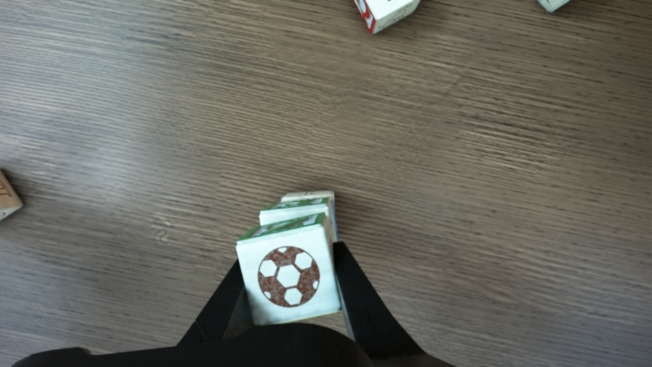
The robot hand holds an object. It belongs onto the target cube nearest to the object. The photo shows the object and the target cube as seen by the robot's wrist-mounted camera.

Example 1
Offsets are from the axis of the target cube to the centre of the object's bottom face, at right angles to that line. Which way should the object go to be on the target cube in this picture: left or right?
left
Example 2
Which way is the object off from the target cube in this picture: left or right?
right
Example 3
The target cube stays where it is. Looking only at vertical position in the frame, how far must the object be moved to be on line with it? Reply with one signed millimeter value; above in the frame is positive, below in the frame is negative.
+2.8 mm
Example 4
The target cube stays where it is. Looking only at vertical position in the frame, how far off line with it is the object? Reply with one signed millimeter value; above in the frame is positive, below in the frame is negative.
-2.8 mm
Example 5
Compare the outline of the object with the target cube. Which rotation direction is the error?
Counterclockwise
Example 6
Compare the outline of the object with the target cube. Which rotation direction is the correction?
Clockwise
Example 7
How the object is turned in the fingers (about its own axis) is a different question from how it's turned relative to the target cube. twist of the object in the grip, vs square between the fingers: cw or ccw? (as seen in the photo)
ccw
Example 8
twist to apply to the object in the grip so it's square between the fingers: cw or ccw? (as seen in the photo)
cw
